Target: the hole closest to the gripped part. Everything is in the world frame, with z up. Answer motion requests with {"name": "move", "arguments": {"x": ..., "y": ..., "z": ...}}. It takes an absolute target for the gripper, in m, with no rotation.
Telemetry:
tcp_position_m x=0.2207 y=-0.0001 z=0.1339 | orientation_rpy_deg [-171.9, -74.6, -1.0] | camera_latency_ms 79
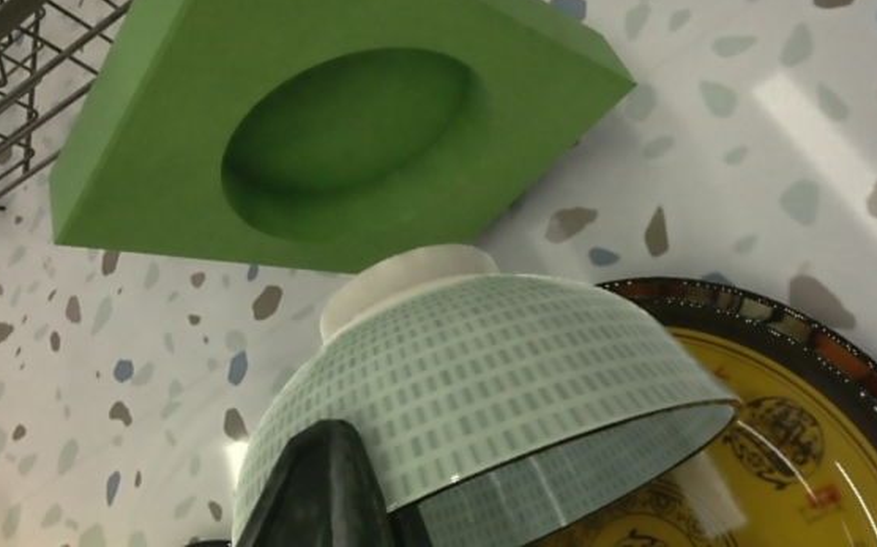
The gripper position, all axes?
x=0.2207 y=-0.0001 z=0.1339
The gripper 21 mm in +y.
{"name": "move", "arguments": {"x": 0.2207, "y": 0.0209, "z": 0.1339}}
